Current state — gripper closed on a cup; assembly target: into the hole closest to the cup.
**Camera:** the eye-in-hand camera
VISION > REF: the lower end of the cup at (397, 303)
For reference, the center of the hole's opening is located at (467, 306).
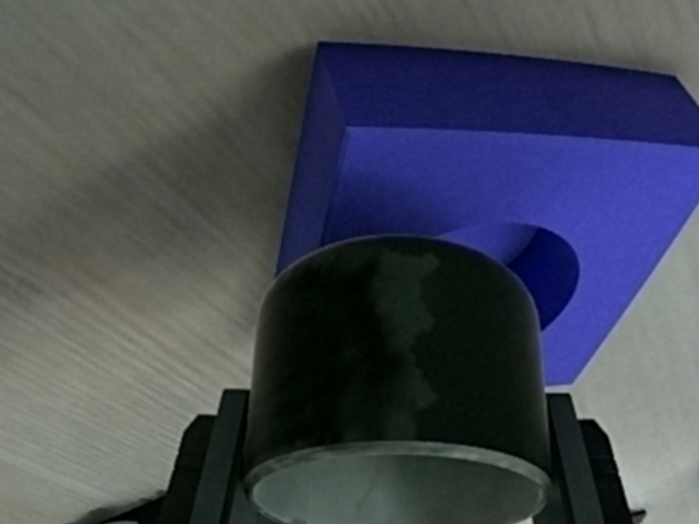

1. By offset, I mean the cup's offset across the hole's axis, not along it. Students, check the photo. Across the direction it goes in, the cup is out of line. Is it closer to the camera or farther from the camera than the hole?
Closer

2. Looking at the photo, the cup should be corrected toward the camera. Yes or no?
No

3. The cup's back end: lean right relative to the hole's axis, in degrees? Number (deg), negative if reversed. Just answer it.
-14.4

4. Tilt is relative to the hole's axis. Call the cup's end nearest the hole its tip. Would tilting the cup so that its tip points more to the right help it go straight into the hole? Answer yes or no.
no

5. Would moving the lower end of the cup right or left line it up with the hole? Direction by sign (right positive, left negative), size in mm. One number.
+15.0

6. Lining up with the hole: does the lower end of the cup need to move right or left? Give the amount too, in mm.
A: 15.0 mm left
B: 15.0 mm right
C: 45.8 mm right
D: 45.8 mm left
B

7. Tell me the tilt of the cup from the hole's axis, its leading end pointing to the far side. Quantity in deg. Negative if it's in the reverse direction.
-1.1
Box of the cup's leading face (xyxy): [273, 228, 521, 360]
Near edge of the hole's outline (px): (446, 232)
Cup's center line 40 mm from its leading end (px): (396, 485)
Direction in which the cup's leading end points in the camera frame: [0.04, -0.86, 0.51]
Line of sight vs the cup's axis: 57.7°
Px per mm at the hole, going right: 3.9
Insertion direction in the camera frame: [-0.19, -0.80, 0.57]
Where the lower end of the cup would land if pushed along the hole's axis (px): (381, 252)
